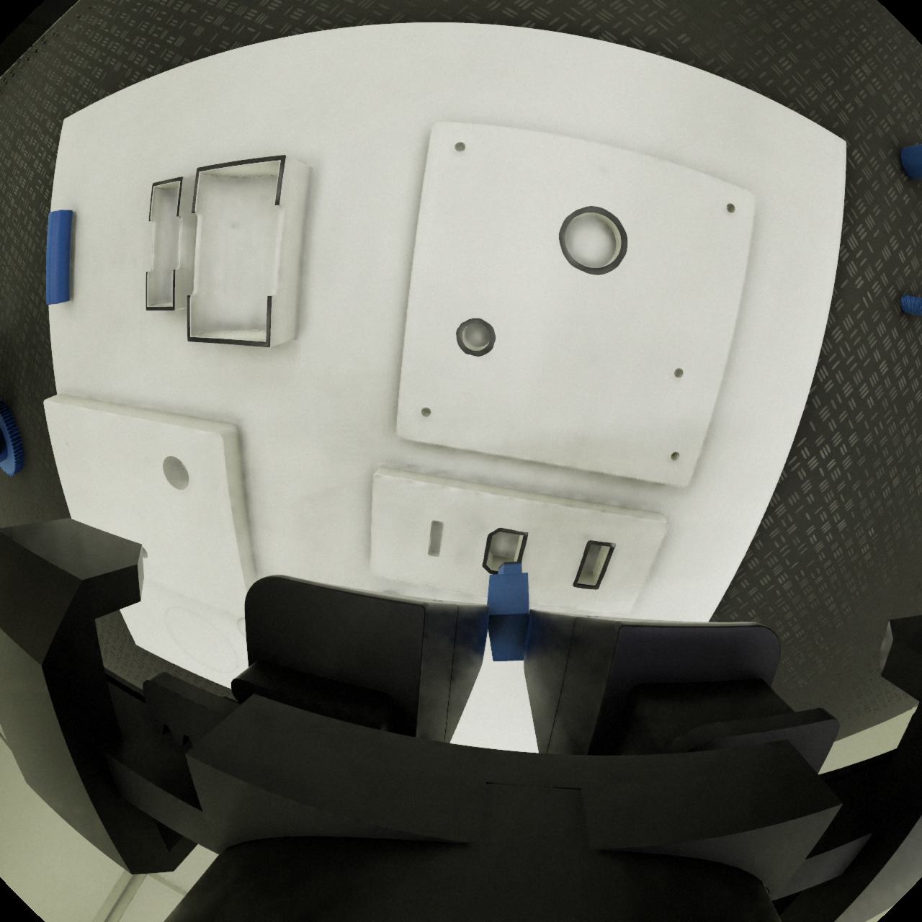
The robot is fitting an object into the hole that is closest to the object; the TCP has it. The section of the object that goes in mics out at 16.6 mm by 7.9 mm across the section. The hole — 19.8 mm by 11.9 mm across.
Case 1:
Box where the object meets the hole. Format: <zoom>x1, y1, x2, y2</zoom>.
<zoom>380, 460, 590, 670</zoom>
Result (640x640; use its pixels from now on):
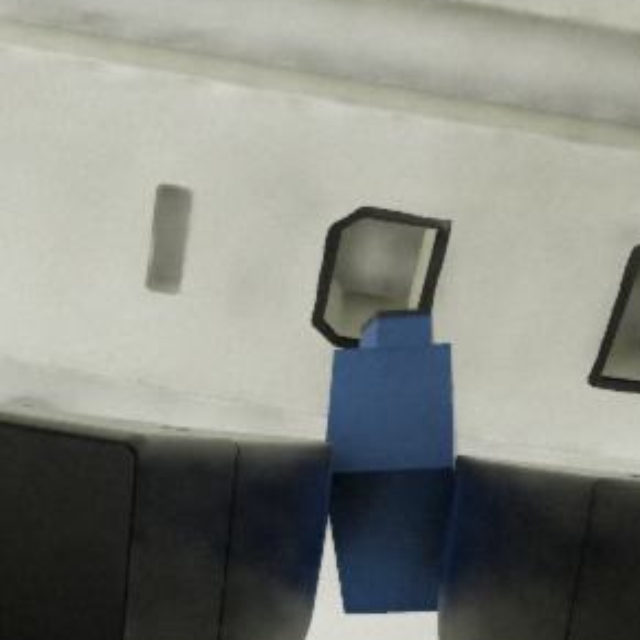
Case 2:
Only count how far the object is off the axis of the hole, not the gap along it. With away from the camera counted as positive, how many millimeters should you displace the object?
5.6 mm
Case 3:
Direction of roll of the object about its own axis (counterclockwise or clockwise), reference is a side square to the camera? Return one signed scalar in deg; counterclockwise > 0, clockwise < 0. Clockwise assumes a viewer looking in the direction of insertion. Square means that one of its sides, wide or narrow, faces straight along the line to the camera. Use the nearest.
+5
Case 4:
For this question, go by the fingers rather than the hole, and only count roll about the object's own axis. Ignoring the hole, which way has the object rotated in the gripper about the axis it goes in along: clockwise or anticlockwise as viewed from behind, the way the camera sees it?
anticlockwise
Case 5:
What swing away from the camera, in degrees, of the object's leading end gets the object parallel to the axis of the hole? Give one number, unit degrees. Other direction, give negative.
+1
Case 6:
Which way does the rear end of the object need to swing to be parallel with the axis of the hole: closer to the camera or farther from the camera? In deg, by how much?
1 degree closer
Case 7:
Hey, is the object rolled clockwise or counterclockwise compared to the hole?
counterclockwise
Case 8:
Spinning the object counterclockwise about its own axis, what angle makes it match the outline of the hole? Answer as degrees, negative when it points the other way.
-16
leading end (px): (401, 368)
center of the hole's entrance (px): (377, 284)
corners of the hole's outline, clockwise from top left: (344, 213), (438, 229), (407, 350), (319, 336)
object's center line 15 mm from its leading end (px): (398, 462)
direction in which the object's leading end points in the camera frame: [0.11, -0.42, 0.90]
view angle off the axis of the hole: 36 degrees
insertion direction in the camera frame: [0.12, -0.40, 0.91]
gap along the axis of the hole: 23.7 mm
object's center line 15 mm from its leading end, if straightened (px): (397, 459)
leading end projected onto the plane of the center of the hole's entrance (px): (404, 249)
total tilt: 1 degree
